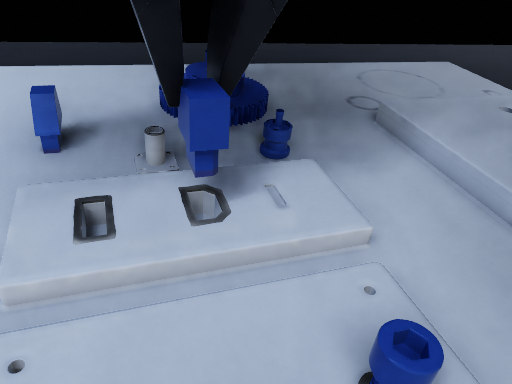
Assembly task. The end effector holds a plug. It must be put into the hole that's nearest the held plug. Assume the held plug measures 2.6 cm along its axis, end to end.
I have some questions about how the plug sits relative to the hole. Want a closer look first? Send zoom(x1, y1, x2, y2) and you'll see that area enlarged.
zoom(90, 10, 330, 250)
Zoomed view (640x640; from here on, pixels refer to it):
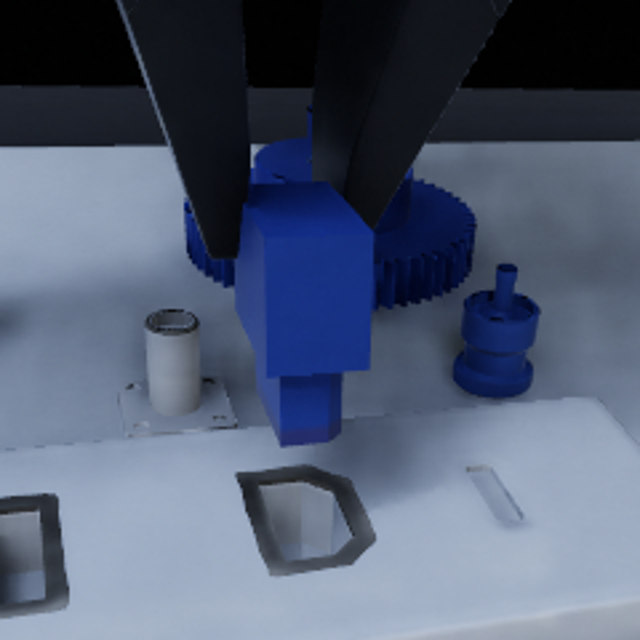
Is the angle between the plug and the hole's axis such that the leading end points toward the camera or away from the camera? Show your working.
If it were straight, the plug would be seen about 60° from end-on
It's seen about 63° from end-on
Its rear end leans 63 - 60 = 3° away from the camera, so its leading end points toward the camera
Answer: toward
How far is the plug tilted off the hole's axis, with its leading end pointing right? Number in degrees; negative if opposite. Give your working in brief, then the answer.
Leading end at [298, 413]
20 mm back along its center line: [298, 261]
If it were straight, that would be at [302, 265]
The difference has a component of 3.7 px left
At about 8.61 px/mm, that's 3.7 / 8.61 = 0.4 mm
Its rear end leans asin(0.4 / 20) = 1° that way, so its leading end points right
Answer: 1
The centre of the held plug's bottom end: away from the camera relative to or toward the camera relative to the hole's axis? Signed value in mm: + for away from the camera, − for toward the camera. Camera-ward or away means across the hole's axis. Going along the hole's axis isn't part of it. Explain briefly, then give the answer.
Leading end at [298, 413], hole at [307, 514]
Gap along the axis ≈ 14.8 mm
Pushed straight in, it lands at [296, 508]
Its miss has a component of 5.9 px away from the camera
Scale that way ≈ 4.34 px/mm
Offset = 5.9 / 4.34 = 1.4 mm
Answer: 1.4
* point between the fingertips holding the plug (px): [269, 244]
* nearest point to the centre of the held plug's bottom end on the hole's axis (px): [310, 419]
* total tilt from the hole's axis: 4°
